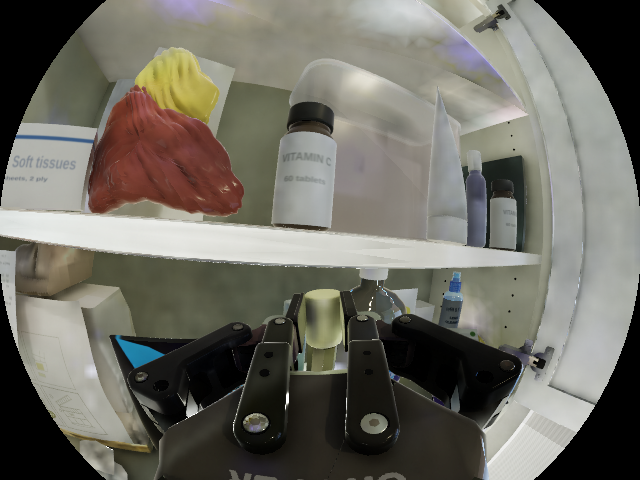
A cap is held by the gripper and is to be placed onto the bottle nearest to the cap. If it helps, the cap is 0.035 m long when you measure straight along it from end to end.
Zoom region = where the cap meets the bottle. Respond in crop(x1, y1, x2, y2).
crop(270, 270, 370, 370)
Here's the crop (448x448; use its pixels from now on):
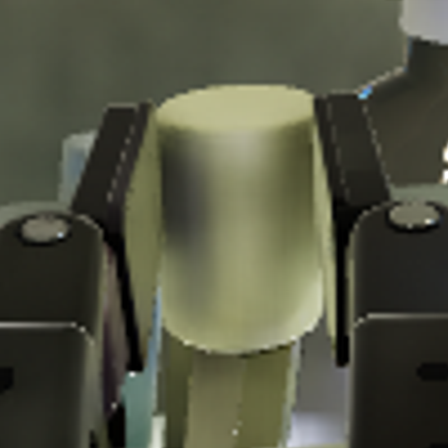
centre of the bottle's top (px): x=237, y=325
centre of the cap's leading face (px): x=242, y=316
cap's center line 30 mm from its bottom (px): x=234, y=136
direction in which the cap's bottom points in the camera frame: [0.04, 1.00, 0.04]
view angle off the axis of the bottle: 63°
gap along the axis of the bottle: 3 mm
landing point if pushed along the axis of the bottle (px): x=240, y=331
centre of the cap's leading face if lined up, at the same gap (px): x=239, y=310
